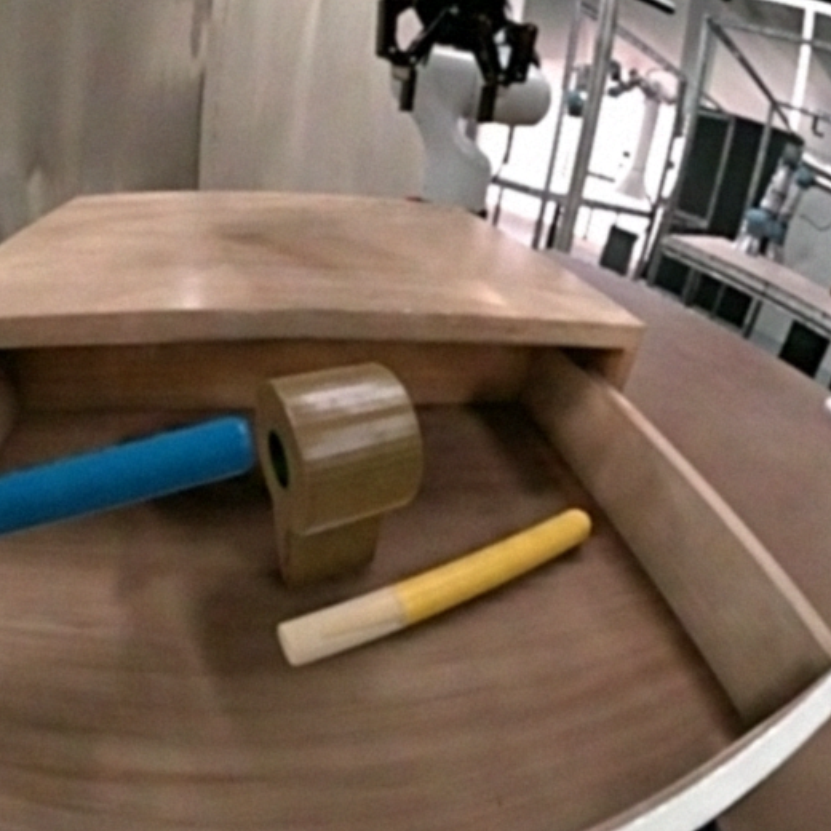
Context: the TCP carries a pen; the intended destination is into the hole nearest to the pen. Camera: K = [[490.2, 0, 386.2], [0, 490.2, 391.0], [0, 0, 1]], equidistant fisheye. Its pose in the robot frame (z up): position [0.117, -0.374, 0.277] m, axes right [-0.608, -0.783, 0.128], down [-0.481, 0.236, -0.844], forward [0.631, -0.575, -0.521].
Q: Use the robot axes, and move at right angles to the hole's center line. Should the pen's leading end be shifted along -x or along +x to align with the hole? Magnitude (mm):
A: +x, 4 mm
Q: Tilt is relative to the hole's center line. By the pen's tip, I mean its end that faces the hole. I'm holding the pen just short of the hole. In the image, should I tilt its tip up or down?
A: Down
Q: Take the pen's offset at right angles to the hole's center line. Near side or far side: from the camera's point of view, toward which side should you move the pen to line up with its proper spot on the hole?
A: Far side
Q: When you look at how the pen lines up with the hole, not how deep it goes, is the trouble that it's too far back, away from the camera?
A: No
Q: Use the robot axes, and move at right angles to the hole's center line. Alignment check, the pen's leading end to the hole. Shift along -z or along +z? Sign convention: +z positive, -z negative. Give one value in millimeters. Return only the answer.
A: -12
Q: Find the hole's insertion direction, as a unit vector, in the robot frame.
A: [-0.14, -0.99, 0.00]
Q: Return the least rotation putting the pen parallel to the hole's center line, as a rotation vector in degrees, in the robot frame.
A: [5, -1, 1]
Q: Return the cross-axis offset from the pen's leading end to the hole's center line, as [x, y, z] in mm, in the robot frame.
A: [3.8, -0.5, -12.2]
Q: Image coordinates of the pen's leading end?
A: [250, 440]
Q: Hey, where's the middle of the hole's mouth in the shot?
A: [278, 459]
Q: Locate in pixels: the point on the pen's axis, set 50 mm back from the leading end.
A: [72, 486]
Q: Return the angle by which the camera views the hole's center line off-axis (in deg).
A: 75.4 degrees
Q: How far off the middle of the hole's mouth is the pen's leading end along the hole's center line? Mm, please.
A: 9 mm
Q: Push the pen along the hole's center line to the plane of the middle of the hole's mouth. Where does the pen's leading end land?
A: [282, 433]
